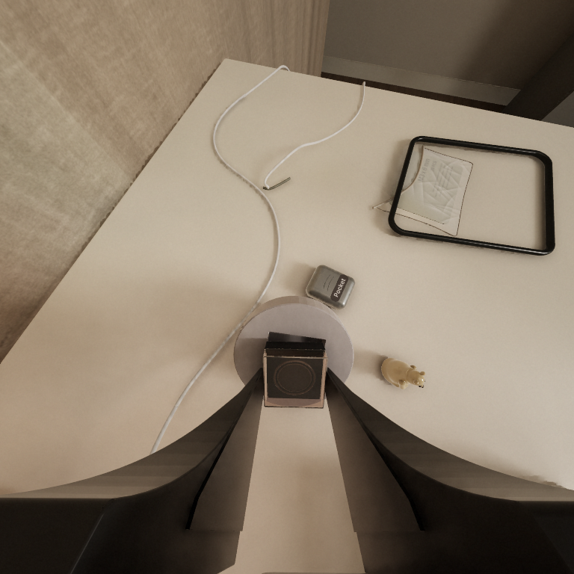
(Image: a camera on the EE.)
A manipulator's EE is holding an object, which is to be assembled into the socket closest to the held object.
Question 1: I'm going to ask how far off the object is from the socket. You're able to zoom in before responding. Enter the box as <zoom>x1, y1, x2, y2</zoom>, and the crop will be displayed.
<zoom>230, 310, 370, 450</zoom>
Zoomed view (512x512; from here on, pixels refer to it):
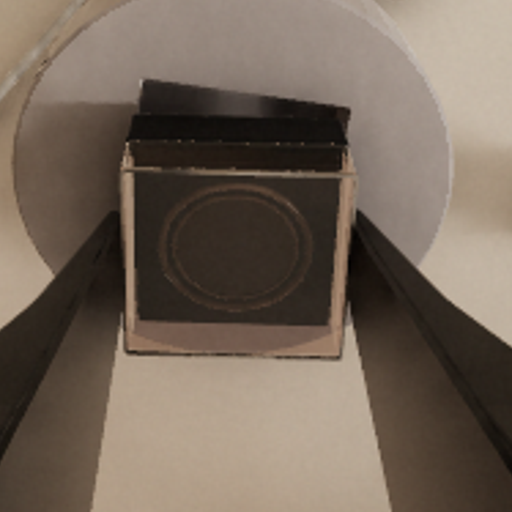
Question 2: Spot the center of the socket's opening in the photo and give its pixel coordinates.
[231, 182]
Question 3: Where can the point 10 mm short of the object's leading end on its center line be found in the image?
[235, 237]
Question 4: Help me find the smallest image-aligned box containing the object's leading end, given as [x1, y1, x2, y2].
[132, 111, 342, 286]
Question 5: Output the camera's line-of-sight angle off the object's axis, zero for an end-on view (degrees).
38.9
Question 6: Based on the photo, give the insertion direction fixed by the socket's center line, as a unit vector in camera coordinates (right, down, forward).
[0.02, -0.27, 0.96]
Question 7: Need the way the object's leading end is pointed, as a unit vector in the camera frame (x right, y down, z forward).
[0.02, -0.28, 0.96]
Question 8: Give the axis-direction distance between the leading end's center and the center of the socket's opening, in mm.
3.3
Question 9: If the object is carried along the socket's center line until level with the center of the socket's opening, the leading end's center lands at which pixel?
[233, 191]
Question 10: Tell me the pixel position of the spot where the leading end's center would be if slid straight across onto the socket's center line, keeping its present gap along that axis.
[231, 193]
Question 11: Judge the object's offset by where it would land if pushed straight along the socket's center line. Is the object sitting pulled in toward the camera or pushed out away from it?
Pushed out away from the camera, 2.2 mm.
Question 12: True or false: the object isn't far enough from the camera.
False
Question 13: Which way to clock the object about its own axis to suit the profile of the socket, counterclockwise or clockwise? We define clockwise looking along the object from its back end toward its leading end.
clockwise
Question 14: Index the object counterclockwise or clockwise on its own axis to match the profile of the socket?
clockwise
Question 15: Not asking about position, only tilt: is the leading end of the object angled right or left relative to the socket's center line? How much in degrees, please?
0.0°
